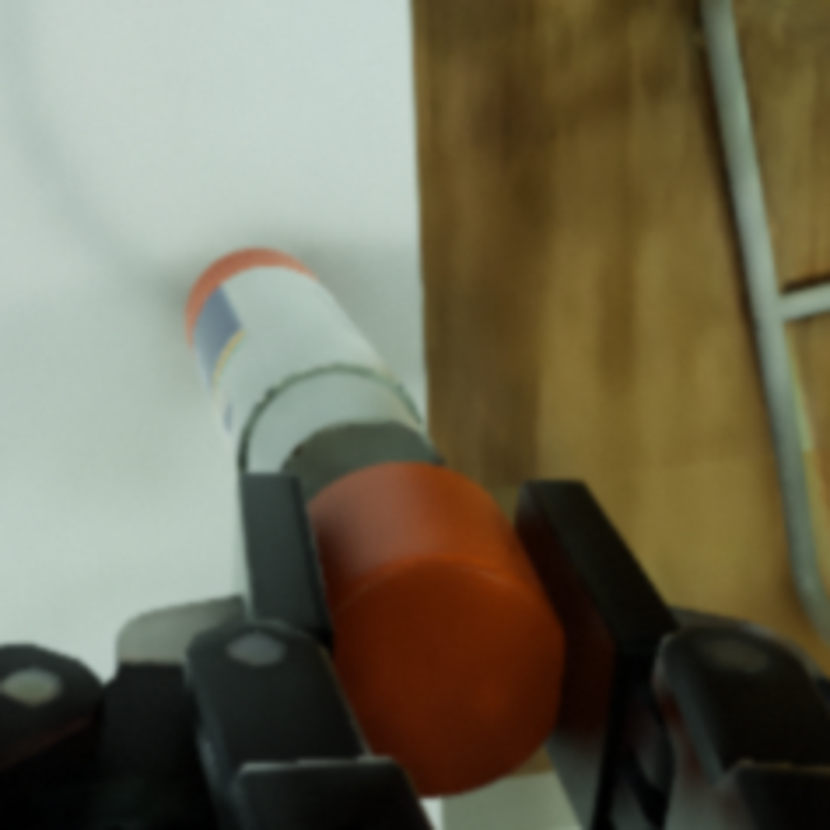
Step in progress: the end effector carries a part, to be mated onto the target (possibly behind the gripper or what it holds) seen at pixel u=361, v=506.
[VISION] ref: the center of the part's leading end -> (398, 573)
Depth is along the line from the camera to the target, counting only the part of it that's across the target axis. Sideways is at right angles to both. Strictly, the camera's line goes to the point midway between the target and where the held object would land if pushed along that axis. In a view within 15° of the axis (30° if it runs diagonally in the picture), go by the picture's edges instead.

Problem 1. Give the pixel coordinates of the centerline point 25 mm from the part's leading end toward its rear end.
(434, 683)
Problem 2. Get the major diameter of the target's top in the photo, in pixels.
190 px
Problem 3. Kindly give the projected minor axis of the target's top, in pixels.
169 px
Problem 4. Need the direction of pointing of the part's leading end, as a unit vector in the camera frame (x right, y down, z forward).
[0.00, -0.33, 0.94]
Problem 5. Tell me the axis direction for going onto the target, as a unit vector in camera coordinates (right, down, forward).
[-0.09, -0.31, 0.95]
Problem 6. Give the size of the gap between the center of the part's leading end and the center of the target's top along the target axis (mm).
22 mm
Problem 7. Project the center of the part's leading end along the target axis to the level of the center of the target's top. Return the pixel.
(359, 504)
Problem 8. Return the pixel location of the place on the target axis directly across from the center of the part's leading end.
(400, 575)
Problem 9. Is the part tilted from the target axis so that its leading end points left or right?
right
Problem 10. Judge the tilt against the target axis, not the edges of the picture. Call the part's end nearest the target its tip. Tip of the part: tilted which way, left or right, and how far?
5° to the right
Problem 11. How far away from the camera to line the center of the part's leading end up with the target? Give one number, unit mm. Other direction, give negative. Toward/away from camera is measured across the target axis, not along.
0
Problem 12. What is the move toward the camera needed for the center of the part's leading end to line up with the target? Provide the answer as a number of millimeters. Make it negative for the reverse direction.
0
